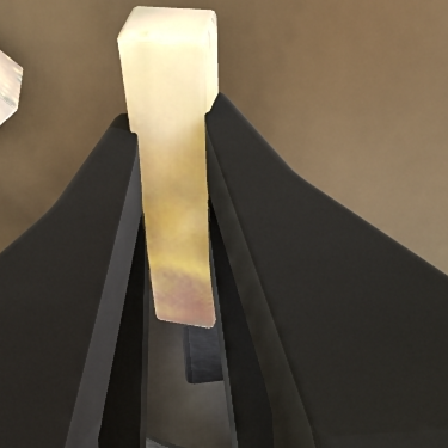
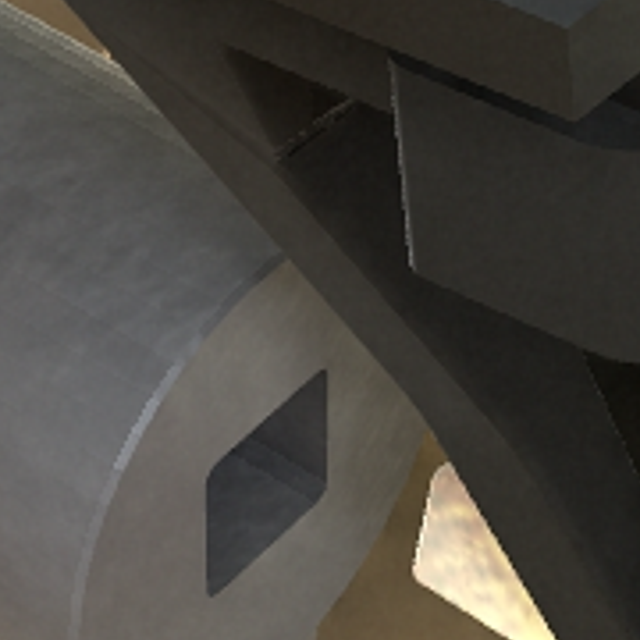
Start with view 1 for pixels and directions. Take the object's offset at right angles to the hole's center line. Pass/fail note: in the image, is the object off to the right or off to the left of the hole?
Off to the left

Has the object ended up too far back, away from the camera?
No

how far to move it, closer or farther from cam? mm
farther, 3.1 mm

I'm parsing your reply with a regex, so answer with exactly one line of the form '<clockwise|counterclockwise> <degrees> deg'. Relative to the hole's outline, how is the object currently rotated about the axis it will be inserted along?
clockwise 13 deg

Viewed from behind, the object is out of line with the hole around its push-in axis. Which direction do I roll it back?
Counterclockwise

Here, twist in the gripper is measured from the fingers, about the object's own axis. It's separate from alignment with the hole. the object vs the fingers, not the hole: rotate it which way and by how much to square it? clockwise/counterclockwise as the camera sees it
counterclockwise, 11°
